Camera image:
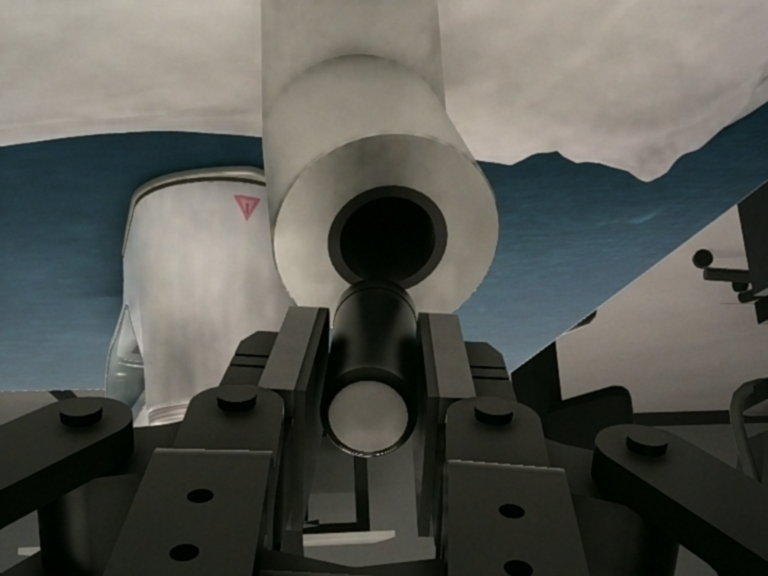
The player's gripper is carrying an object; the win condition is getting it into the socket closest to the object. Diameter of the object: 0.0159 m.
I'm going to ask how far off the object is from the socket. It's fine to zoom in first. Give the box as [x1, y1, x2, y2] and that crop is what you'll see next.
[150, 116, 610, 576]
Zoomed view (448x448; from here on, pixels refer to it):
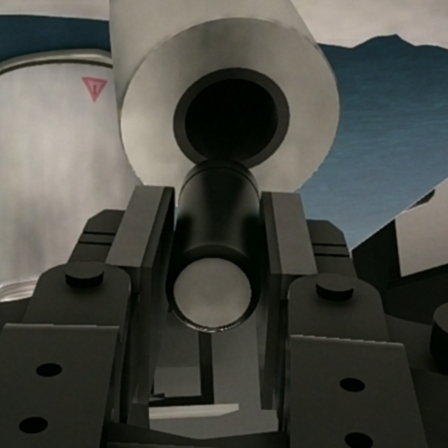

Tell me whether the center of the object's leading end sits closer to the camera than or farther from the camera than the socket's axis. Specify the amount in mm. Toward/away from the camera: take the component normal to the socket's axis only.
farther, 10.6 mm

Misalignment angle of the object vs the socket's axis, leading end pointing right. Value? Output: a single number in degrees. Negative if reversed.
6

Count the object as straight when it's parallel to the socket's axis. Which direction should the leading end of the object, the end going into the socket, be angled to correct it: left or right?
left

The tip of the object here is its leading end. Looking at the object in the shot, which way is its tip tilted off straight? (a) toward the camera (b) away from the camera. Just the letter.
b

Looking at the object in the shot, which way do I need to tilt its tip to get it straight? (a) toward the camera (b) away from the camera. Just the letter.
a

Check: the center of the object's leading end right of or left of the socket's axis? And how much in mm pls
left, 6.5 mm

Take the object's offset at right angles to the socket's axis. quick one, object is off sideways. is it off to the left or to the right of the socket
to the left

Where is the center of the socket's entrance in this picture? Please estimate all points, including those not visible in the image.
[231, 122]

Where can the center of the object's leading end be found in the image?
[219, 194]

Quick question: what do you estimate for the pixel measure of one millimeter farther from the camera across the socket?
4.3

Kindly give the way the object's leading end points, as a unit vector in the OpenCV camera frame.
[0.02, -0.31, 0.95]

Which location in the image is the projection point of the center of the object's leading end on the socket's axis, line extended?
[238, 141]
